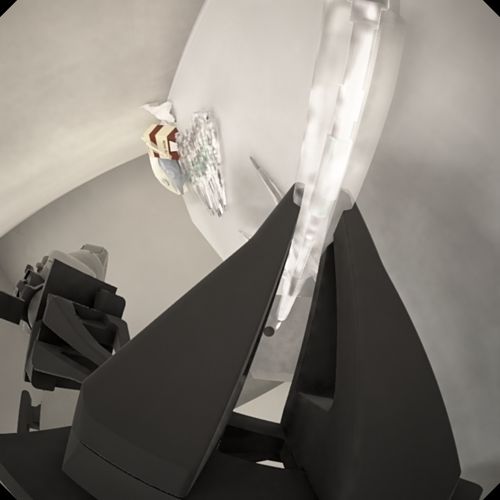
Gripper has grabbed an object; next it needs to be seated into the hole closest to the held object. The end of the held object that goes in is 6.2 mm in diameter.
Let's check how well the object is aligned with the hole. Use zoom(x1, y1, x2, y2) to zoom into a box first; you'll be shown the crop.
zoom(210, 290, 310, 390)
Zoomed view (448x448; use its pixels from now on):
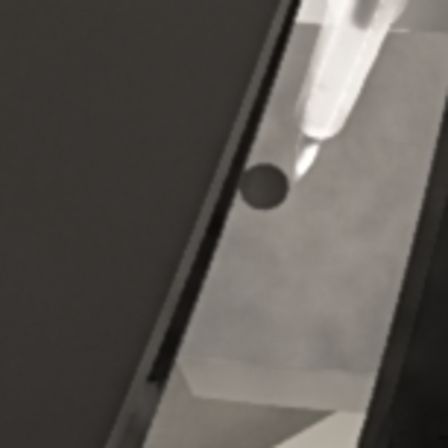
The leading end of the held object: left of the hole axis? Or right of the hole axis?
Right
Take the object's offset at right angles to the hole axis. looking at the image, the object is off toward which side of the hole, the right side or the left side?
the right side
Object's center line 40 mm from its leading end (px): (357, 18)
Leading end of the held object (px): (299, 167)
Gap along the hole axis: 15 mm
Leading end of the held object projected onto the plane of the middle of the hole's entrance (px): (293, 199)
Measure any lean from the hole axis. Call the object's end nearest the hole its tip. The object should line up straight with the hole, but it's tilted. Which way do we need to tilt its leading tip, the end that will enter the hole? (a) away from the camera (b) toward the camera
a
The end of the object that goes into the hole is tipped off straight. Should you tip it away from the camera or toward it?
away
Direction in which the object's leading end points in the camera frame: [-0.05, 0.64, 0.76]
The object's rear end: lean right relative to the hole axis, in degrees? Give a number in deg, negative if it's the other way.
5
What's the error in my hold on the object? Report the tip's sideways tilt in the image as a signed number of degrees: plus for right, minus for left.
-5°
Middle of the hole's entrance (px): (264, 186)
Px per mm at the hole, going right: 7.0
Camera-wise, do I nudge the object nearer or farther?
farther
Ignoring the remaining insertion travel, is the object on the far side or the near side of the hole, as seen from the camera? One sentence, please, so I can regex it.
It is on the near side.
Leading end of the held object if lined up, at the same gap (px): (266, 153)
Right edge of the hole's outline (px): (289, 189)
